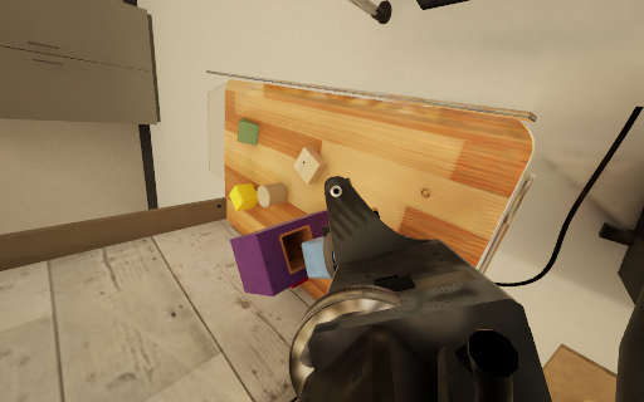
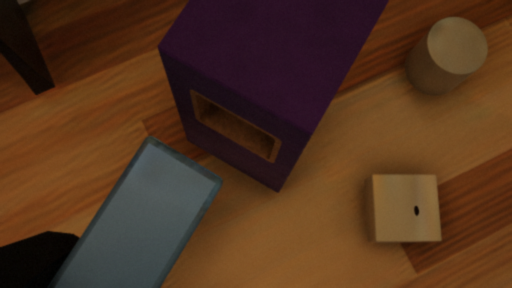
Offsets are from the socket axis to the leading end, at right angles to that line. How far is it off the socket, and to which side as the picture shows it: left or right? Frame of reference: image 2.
8 mm to the left

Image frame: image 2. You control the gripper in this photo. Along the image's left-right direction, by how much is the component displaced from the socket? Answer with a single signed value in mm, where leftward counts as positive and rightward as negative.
+8 mm

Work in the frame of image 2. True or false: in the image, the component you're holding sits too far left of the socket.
True

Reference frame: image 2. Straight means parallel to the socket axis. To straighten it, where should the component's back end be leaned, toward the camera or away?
It should be leaned toward the camera.

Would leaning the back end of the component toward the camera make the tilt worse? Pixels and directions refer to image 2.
No

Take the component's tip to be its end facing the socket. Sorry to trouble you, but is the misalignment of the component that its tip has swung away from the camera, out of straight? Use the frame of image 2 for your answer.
No
